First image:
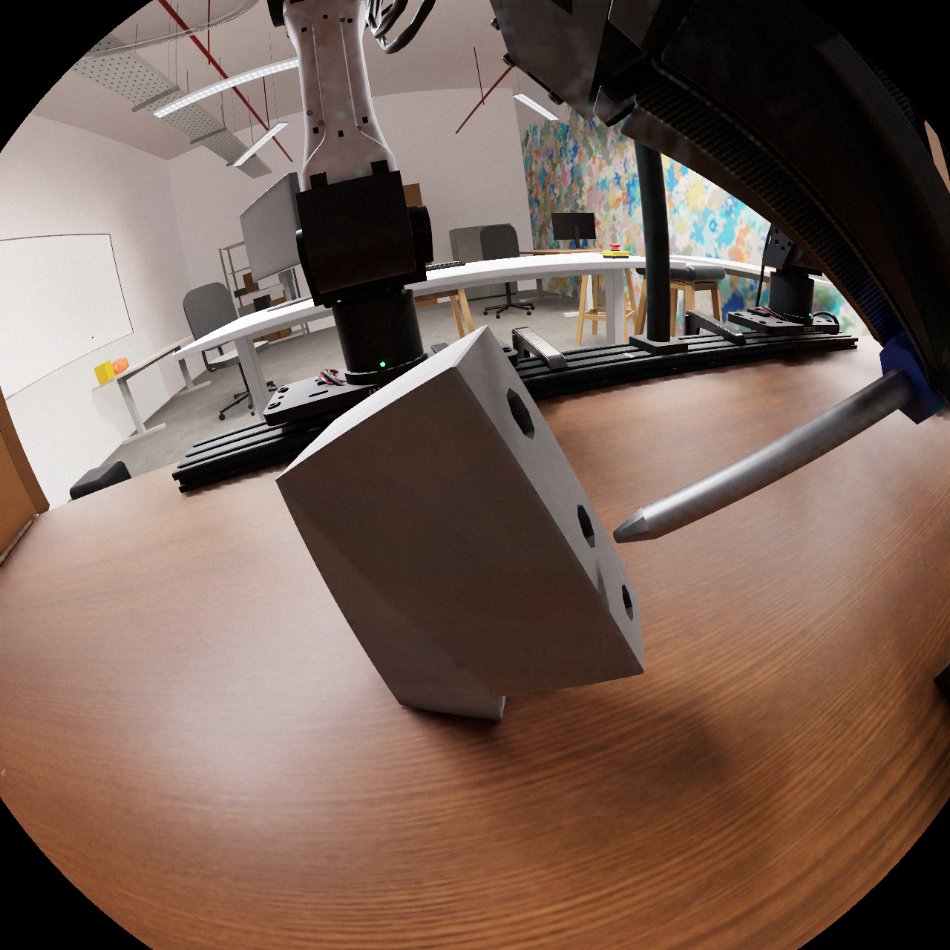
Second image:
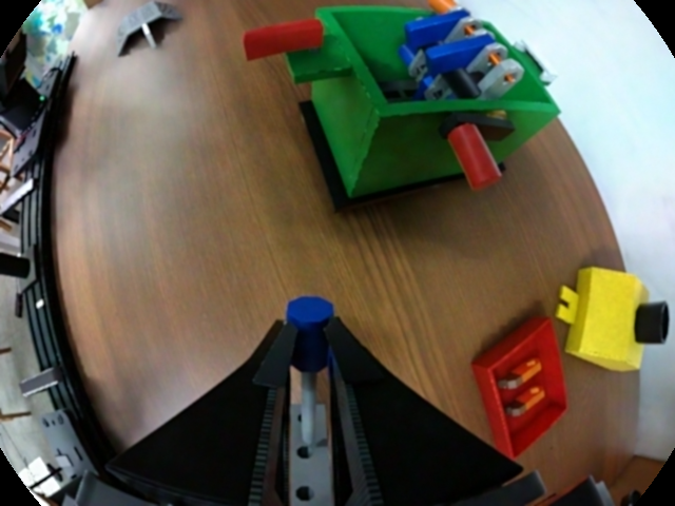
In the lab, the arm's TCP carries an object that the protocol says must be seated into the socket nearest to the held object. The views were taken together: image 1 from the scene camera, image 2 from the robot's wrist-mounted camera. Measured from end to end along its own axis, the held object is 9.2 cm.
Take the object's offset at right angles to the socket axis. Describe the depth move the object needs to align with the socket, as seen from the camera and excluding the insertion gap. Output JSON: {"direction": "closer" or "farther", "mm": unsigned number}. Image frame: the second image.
{"direction": "closer", "mm": 3.5}
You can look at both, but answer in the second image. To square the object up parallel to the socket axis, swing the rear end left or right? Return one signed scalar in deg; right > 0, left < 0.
0
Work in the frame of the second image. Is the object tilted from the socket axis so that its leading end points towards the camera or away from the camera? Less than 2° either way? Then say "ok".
Away
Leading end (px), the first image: [615, 538]
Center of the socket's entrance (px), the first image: [586, 526]
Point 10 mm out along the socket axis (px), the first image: [633, 509]
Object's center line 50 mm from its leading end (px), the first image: [839, 424]
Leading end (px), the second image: [308, 443]
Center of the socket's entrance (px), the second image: [304, 452]
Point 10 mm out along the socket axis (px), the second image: [304, 443]
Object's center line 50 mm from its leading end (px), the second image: [308, 388]
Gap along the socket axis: 4.7 mm
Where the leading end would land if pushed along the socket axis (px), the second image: [308, 447]
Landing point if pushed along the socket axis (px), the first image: [593, 545]
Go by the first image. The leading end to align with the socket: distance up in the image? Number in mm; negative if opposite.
+4.1
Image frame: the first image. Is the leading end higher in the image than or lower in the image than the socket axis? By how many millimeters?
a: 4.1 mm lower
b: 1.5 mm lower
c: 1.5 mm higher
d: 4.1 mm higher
a
